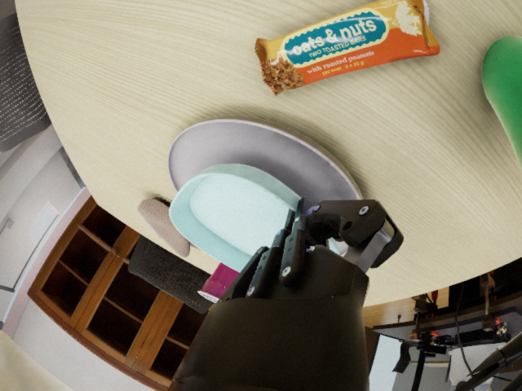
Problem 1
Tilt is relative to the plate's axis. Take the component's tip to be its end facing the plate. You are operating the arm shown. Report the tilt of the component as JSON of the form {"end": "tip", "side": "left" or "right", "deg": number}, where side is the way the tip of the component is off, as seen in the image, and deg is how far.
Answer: {"end": "tip", "side": "left", "deg": 2.0}

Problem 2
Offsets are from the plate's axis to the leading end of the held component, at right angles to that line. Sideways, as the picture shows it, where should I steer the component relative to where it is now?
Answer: Further left

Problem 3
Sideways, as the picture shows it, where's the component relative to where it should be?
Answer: Too far right

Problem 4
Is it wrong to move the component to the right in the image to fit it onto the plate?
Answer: Yes

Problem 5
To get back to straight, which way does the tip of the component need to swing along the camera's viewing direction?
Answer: Toward the camera

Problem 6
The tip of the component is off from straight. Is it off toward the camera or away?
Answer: away
